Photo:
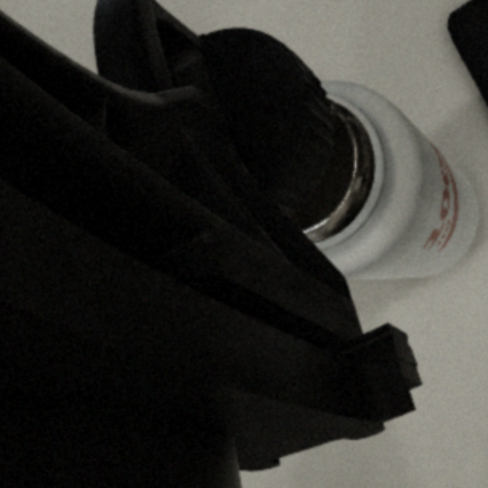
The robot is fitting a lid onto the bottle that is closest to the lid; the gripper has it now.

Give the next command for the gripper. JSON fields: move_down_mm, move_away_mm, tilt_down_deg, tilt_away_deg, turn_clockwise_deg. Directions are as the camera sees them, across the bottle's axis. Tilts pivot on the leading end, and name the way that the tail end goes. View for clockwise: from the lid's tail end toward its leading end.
{"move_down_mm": 1.1, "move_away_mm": -4.0, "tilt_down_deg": 4, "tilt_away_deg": -3, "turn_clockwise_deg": 0}
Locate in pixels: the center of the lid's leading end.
(244, 141)
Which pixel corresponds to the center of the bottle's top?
(287, 162)
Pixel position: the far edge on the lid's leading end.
(177, 112)
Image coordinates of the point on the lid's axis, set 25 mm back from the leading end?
(204, 118)
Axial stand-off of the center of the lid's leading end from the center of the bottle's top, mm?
28.6 mm
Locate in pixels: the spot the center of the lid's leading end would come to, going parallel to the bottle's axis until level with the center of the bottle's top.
(280, 156)
